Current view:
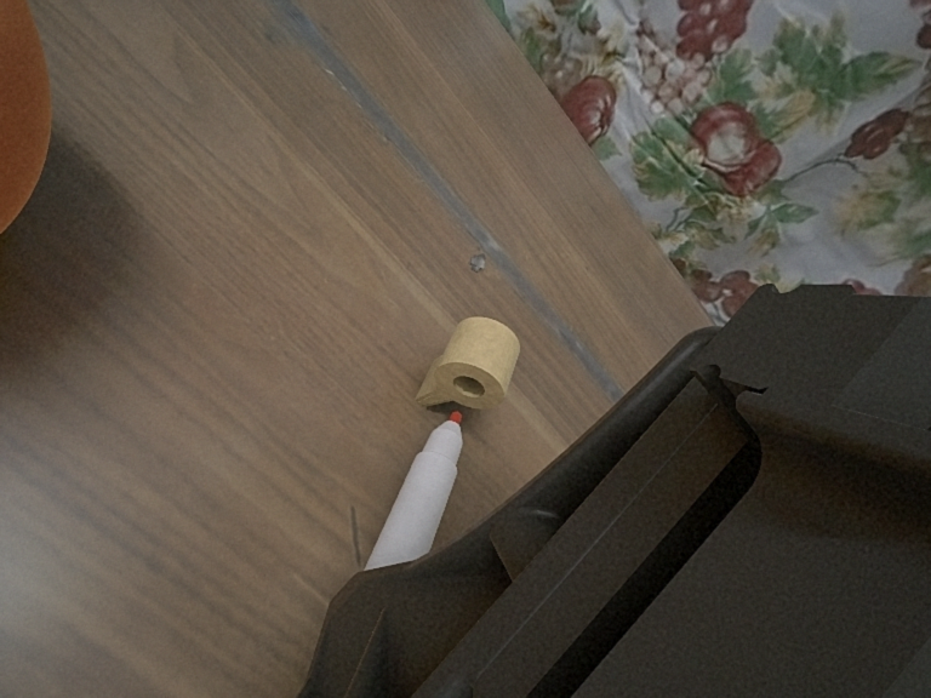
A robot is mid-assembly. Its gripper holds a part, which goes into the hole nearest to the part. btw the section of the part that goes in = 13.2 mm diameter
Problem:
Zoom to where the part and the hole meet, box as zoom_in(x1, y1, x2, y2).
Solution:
zoom_in(380, 360, 570, 550)
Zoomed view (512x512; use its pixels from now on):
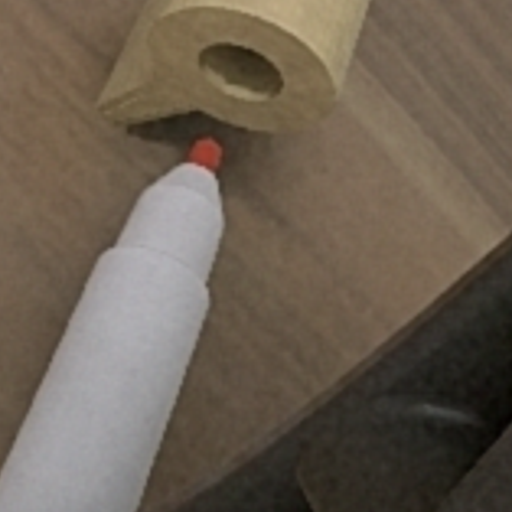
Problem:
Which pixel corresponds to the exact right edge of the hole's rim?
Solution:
[282, 89]
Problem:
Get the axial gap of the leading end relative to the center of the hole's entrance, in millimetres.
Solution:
12.1 mm
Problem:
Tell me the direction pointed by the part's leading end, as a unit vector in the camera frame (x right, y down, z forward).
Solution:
[0.28, -0.62, 0.73]
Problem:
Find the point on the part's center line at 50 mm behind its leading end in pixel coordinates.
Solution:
[90, 436]
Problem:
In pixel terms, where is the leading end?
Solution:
[211, 139]
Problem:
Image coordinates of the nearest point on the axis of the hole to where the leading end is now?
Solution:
[215, 133]
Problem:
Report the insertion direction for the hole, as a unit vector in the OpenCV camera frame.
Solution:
[0.32, -0.72, 0.62]
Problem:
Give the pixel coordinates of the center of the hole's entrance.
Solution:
[240, 72]
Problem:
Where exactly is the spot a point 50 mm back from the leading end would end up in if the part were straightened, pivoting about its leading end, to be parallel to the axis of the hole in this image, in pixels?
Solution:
[83, 457]
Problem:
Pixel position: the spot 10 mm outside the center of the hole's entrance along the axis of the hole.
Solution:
[220, 122]
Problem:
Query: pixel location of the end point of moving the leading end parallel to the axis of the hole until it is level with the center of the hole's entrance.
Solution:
[236, 79]
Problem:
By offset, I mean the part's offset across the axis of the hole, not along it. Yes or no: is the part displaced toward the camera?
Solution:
No
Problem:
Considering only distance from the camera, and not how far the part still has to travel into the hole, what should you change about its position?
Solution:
Move it closer to the camera
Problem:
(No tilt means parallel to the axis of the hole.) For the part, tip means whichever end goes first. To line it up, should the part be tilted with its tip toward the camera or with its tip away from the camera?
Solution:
Tilt it 9° with its tip toward the camera.
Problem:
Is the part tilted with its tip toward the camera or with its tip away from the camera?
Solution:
It's tilted 9° with its tip away from the camera.
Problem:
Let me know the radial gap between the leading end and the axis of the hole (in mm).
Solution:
2.2 mm
